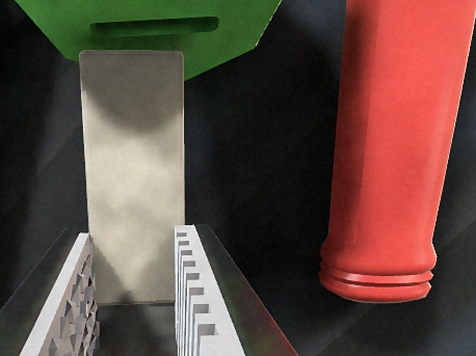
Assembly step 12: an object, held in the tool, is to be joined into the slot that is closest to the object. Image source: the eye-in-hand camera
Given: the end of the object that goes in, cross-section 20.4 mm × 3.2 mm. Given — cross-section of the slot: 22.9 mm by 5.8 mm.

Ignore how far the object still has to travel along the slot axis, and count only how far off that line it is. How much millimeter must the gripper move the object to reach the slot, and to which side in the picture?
3.9 mm to the right
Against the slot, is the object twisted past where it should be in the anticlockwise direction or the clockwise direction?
clockwise
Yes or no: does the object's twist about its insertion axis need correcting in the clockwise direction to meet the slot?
No
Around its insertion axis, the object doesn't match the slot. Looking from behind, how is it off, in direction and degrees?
Clockwise by 8°
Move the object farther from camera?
No
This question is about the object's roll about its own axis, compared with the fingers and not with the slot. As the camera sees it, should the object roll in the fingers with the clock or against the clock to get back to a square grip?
against the clock
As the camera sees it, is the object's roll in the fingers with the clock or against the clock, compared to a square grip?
with the clock
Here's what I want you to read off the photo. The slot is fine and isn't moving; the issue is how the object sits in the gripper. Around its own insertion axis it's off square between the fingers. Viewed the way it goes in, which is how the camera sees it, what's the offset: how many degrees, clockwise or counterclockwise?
3 degrees clockwise
